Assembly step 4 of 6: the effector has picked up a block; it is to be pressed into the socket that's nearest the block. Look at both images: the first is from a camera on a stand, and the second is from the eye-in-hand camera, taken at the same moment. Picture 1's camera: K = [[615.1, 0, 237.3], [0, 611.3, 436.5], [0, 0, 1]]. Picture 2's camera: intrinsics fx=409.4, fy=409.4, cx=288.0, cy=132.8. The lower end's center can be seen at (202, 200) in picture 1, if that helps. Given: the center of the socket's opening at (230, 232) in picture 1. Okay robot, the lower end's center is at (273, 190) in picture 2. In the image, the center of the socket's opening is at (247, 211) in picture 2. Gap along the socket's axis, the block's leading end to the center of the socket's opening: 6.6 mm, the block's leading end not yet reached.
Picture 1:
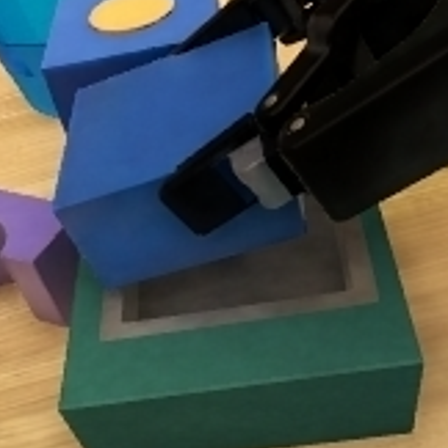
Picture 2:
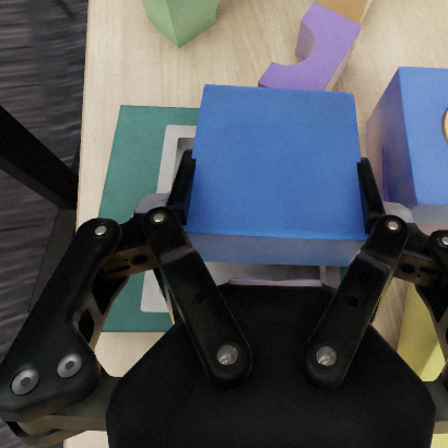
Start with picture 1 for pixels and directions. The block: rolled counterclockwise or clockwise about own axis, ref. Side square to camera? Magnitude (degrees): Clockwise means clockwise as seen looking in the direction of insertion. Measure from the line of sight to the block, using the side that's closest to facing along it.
clockwise, 14°
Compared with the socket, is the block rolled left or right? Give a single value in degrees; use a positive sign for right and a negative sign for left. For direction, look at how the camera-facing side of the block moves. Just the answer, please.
-1
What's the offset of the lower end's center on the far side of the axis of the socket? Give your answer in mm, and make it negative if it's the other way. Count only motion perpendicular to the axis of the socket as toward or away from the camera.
14
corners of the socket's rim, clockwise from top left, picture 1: (130, 186), (325, 154), (355, 290), (119, 323)
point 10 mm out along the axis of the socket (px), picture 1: (226, 210)
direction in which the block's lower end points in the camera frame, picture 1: [0.31, 0.51, 0.80]
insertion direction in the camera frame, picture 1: [0.15, 0.54, 0.83]
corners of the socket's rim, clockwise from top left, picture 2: (178, 136), (321, 141), (326, 297), (157, 295)
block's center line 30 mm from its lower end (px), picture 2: (277, 160)
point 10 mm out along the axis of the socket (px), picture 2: (247, 206)
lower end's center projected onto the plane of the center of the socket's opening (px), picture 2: (273, 194)
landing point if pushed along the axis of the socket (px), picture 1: (205, 214)
